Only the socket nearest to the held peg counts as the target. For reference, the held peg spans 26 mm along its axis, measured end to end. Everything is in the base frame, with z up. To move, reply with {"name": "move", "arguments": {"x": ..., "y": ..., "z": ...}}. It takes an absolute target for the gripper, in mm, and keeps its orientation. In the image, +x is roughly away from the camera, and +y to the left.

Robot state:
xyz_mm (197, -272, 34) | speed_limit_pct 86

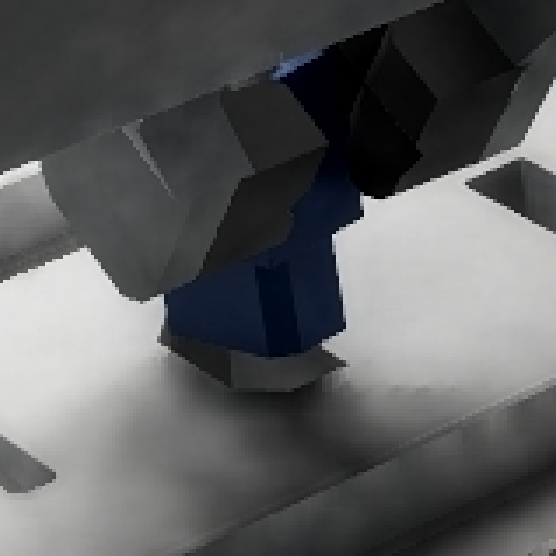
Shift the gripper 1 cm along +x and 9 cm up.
{"name": "move", "arguments": {"x": 207, "y": -272, "z": 124}}
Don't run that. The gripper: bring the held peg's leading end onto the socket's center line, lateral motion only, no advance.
{"name": "move", "arguments": {"x": 199, "y": -271, "z": 34}}
